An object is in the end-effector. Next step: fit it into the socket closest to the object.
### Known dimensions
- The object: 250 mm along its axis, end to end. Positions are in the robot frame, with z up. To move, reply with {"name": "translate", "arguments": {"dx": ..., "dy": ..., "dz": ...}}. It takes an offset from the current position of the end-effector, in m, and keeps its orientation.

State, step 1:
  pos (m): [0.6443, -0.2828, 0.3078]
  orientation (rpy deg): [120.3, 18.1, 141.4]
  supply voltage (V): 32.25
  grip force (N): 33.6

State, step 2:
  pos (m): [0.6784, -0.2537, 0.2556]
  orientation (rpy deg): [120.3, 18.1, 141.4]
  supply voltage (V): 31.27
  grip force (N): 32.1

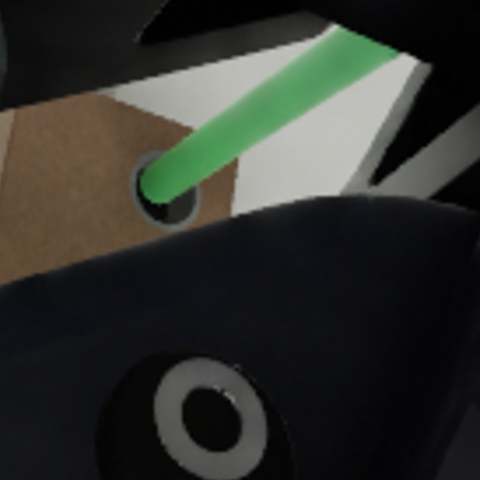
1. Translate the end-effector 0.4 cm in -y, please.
{"name": "translate", "arguments": {"dx": 0.0000, "dy": -0.0040, "dz": 0.0000}}

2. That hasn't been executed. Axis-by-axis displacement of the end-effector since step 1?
[0.0341, 0.0291, -0.0522]
